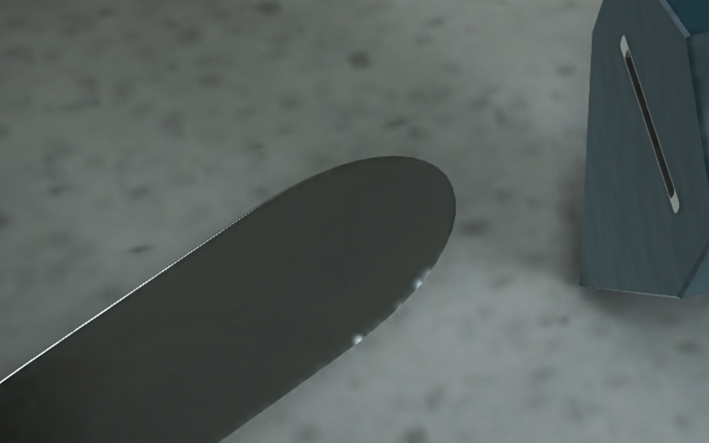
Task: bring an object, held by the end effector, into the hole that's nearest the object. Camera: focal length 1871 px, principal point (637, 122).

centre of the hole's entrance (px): (649, 123)
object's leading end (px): (446, 176)
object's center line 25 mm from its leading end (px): (286, 286)
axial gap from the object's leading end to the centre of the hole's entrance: 30 mm
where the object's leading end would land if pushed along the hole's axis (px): (657, 134)
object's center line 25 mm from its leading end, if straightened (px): (256, 213)
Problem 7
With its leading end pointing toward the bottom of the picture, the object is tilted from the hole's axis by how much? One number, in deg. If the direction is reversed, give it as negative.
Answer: -23.3
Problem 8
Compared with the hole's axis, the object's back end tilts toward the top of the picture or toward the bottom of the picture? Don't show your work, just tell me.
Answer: down
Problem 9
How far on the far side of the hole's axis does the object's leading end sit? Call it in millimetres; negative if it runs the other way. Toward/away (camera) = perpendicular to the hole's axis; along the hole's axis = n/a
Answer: -3
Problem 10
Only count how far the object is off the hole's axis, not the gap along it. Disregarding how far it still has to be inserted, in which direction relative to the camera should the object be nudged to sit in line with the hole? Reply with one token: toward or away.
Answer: away
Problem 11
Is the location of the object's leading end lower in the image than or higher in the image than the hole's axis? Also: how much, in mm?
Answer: lower, 2 mm
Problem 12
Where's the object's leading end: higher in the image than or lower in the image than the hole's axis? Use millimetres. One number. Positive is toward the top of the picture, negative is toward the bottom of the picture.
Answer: -2
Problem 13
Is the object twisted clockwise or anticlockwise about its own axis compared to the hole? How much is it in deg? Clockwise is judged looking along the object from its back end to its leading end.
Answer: anticlockwise, 3.4°
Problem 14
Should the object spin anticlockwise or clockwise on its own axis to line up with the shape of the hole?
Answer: clockwise
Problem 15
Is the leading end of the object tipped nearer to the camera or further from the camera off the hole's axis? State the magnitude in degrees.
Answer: nearer, 0.1°
